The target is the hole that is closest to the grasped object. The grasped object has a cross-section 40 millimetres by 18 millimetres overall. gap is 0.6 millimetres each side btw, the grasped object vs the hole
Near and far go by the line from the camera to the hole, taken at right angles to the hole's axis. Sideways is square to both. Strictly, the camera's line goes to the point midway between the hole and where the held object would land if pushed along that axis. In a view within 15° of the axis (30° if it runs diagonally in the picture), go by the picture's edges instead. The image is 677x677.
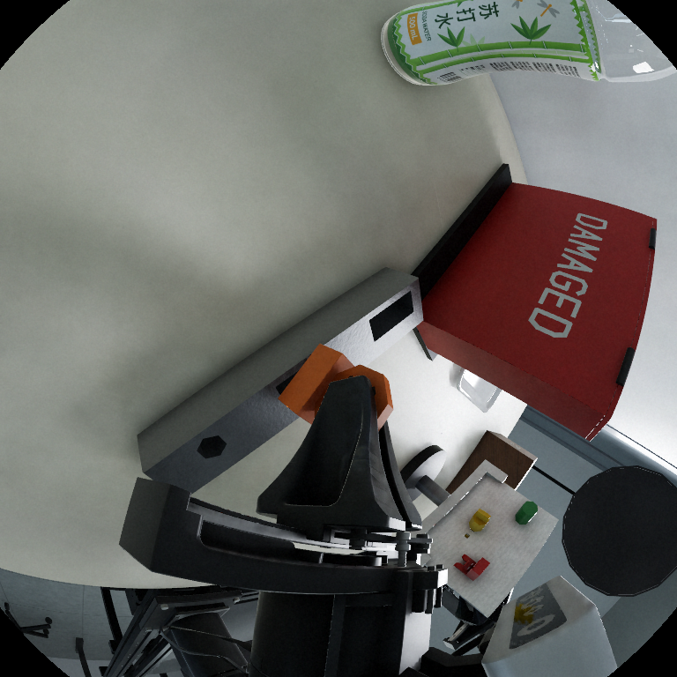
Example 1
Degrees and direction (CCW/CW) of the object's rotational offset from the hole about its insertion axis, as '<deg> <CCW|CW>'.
16 CCW
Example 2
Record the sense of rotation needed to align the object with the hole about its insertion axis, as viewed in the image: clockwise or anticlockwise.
clockwise
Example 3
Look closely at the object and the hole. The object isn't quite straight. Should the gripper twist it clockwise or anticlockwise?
clockwise
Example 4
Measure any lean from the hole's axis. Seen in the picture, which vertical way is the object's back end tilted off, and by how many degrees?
Up, 8°
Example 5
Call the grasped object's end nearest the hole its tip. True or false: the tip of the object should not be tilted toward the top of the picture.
False
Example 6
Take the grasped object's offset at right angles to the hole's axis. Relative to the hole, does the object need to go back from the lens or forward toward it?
Back from the lens, 4.8 mm.
